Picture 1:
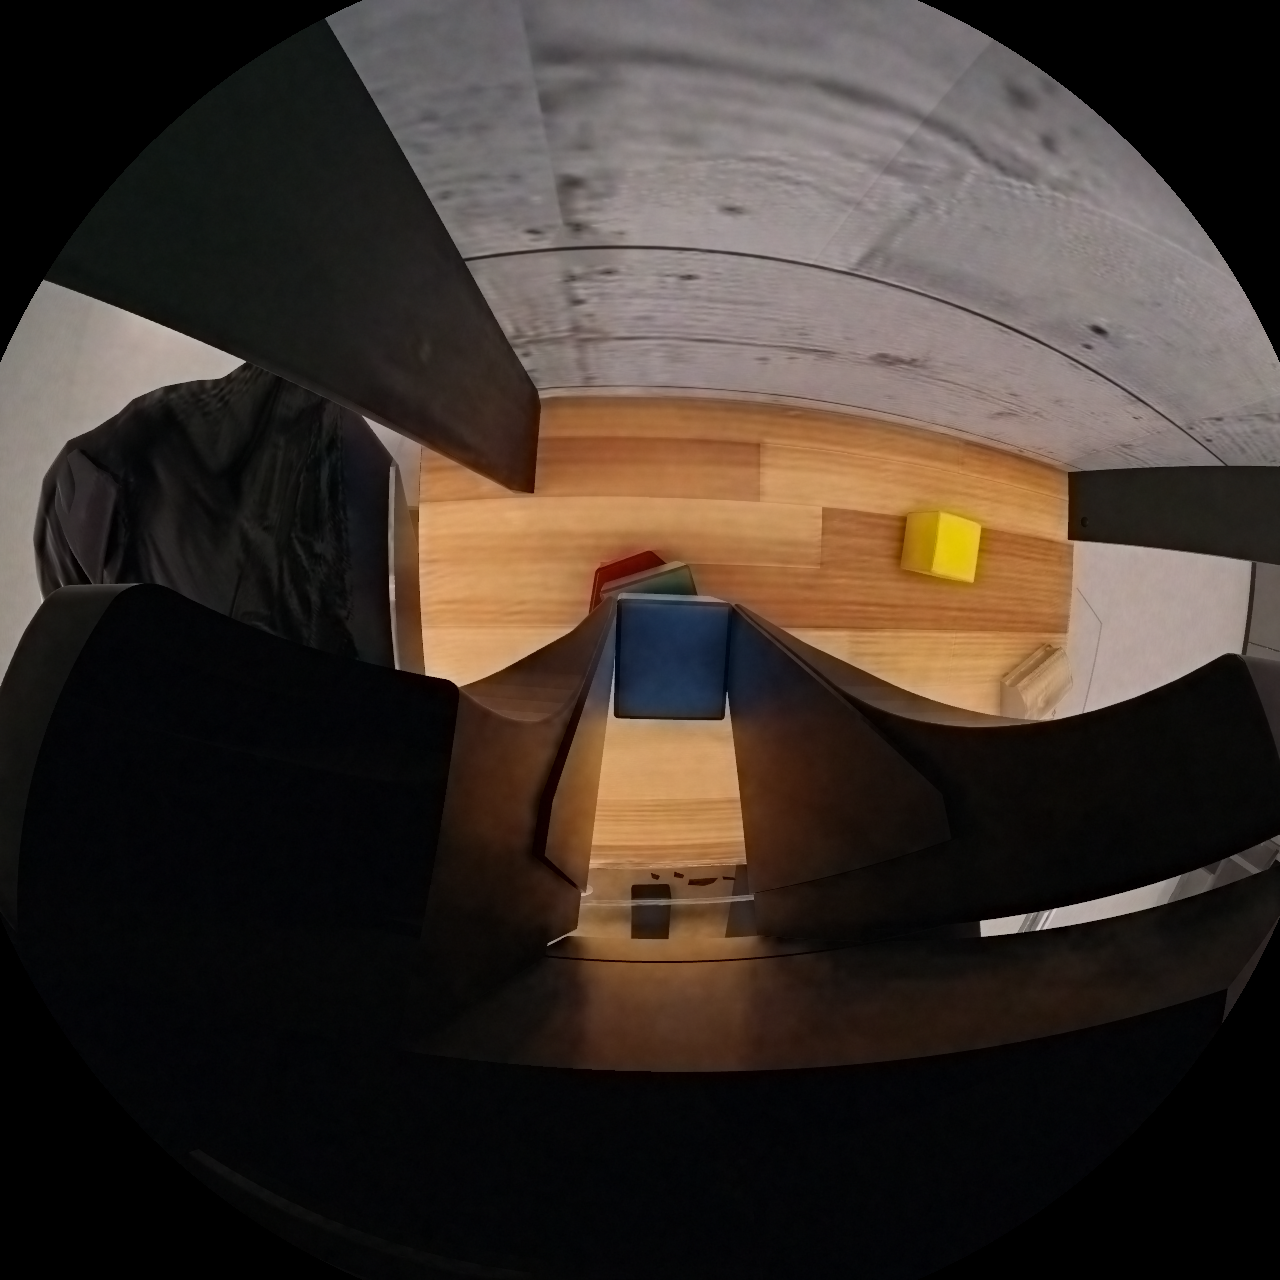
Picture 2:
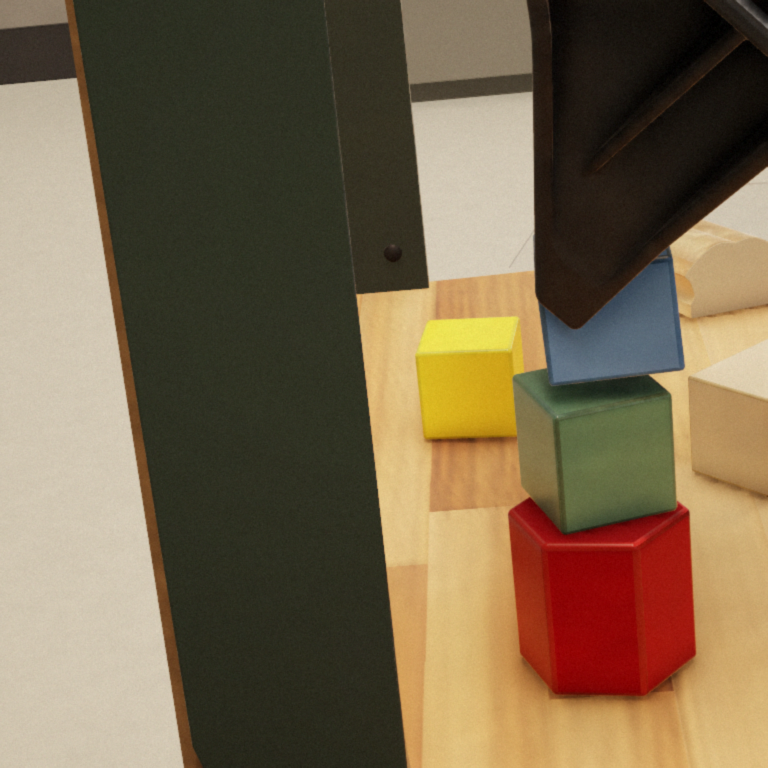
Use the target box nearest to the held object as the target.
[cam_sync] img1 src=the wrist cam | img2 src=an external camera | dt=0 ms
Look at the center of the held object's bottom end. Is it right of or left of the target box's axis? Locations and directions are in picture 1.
Right
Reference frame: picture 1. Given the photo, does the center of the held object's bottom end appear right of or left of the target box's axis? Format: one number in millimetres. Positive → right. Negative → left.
1.7
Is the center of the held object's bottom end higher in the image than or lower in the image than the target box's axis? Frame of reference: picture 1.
Lower
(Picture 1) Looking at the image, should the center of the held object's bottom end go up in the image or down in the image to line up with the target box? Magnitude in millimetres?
6.1 mm up
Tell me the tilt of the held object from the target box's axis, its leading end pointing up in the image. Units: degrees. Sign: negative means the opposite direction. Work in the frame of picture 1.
-3.1
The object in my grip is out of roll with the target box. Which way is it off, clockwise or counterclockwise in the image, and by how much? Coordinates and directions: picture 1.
Clockwise, by 19.3°.
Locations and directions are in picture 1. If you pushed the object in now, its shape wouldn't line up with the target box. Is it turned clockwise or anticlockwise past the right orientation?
It's turned clockwise past it.
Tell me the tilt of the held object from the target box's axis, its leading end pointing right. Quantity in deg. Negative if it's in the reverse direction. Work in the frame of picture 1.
0.2
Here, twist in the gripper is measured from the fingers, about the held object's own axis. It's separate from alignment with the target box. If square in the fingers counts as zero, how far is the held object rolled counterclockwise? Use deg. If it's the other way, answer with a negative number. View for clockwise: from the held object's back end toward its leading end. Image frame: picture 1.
1.3
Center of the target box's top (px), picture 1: (657,621)
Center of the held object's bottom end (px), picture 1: (664,644)
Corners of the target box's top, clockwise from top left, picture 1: (598,591), (689,563), (714,651), (626,678)
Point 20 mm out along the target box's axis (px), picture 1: (662,634)
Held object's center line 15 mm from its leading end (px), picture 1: (668,653)
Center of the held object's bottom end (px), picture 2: (614,356)
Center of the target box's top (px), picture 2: (590,382)
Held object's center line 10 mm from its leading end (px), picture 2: (609,315)
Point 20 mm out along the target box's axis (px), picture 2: (584,301)
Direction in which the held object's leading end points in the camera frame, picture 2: [0.15, 0.91, 0.38]
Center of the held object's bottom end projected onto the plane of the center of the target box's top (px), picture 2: (615,377)
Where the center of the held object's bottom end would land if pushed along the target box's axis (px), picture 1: (662,640)
